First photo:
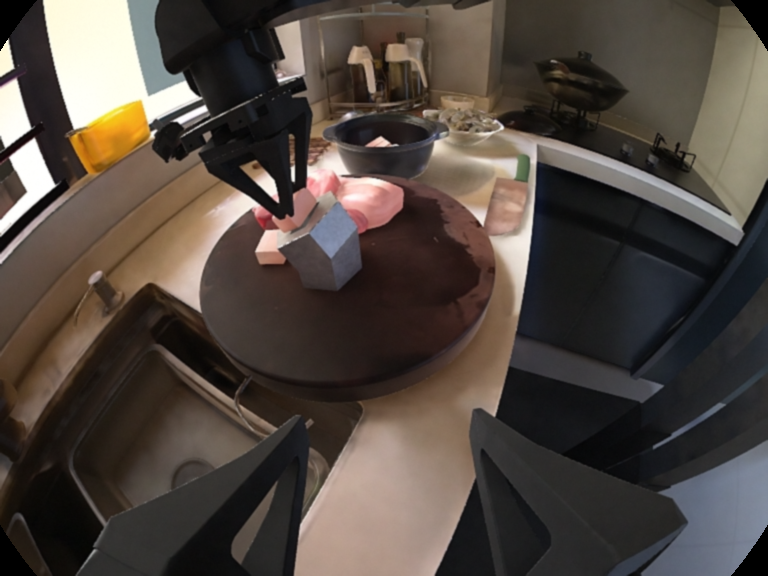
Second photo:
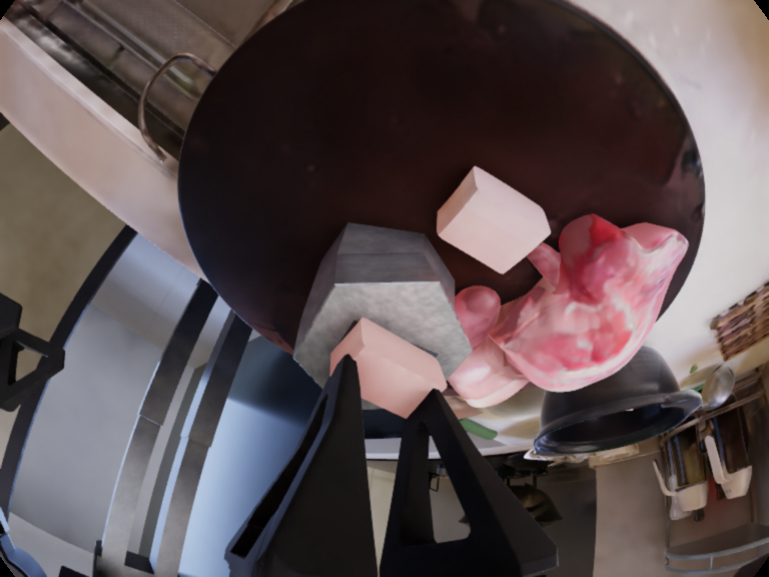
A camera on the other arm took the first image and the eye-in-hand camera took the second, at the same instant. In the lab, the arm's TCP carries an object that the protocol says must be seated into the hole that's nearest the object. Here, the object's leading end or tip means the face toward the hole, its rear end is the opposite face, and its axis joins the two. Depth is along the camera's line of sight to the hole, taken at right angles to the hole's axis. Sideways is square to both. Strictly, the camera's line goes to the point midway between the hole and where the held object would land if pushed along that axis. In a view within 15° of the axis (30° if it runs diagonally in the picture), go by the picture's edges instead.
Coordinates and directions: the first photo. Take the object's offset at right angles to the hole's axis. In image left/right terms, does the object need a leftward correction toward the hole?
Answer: No
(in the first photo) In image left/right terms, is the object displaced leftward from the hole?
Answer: Yes
